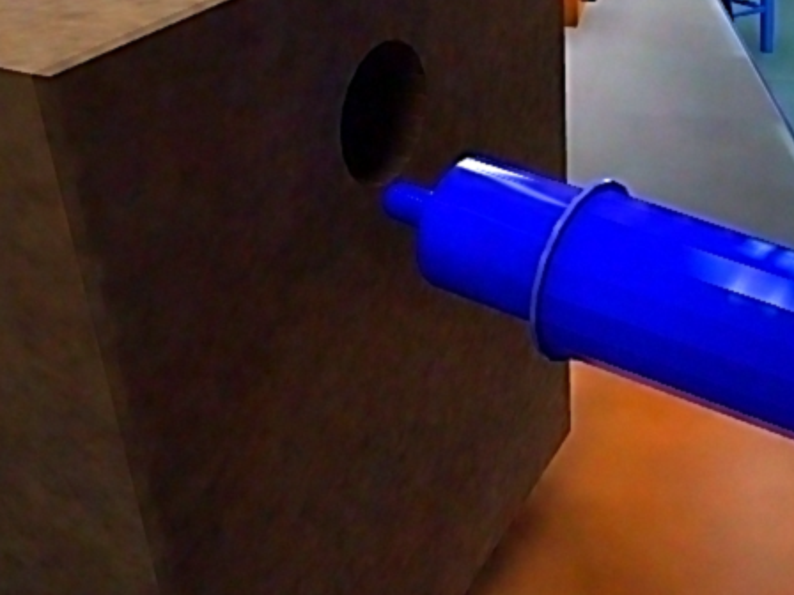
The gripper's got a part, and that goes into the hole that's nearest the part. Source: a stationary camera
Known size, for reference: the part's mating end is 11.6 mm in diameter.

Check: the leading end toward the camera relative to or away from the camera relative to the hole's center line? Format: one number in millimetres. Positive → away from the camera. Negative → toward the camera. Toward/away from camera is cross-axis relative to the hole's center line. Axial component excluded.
-4.9
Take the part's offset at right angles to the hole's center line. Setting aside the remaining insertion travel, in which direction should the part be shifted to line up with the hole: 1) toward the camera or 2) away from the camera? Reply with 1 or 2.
2
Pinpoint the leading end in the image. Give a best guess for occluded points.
[386, 196]
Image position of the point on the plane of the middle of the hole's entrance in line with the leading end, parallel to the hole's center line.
[339, 186]
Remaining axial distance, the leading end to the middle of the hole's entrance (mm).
4.8 mm
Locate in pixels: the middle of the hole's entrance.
[386, 114]
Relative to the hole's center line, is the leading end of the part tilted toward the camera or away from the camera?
away
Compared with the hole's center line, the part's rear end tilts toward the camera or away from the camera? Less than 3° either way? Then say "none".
toward
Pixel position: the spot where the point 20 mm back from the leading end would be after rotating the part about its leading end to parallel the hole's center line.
[597, 240]
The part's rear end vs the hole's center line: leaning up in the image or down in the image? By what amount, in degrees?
5.7° down
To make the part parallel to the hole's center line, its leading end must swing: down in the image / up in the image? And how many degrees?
5.7° down
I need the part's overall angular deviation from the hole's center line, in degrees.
8.3
